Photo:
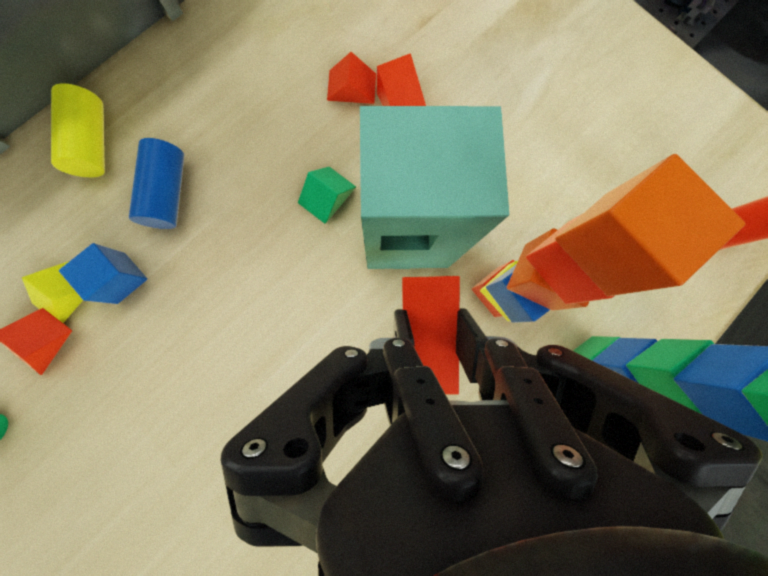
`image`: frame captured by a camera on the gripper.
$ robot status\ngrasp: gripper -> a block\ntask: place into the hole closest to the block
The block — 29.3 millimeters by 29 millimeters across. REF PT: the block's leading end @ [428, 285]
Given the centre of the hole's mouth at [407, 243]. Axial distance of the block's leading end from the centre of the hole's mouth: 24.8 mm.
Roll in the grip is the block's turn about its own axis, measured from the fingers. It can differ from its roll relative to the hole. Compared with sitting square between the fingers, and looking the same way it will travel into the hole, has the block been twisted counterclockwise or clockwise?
counterclockwise
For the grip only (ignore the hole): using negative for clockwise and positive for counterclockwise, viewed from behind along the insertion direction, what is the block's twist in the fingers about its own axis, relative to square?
5.5°
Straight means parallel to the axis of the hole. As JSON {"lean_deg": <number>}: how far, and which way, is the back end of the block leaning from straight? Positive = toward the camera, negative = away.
{"lean_deg": 10.8}
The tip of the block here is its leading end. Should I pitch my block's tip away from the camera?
No.
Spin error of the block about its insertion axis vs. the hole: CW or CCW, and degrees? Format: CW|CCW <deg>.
CCW 4.7
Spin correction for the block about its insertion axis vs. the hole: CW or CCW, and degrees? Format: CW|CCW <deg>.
CW 4.7
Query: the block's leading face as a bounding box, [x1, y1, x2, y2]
[402, 275, 459, 293]
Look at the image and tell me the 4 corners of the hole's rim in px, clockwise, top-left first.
[381, 235], [439, 235], [429, 249], [380, 250]
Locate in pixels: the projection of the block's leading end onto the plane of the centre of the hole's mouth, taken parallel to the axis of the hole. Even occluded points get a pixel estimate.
[426, 242]
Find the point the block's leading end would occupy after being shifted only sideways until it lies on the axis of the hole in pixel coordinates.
[408, 286]
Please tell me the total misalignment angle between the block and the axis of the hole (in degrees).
10.8°
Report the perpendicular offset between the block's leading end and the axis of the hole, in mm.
11.1 mm
